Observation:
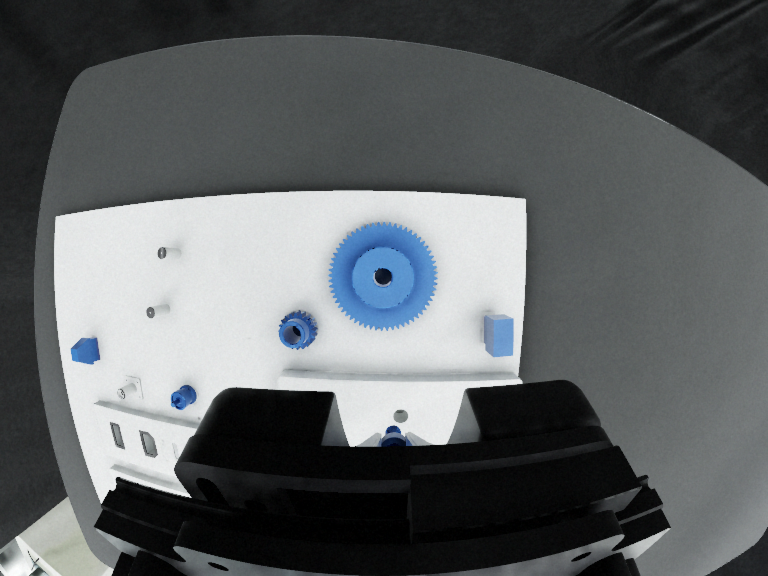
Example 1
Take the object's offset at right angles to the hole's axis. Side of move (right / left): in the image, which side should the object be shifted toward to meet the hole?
Right

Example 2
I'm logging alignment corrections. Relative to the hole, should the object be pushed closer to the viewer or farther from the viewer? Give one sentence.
It should be pushed farther from the viewer.

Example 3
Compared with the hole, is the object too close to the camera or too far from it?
Too close

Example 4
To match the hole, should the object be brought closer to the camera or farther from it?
Farther

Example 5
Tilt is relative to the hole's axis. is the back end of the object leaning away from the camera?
no

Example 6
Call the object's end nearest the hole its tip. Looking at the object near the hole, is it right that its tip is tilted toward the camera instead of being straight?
No
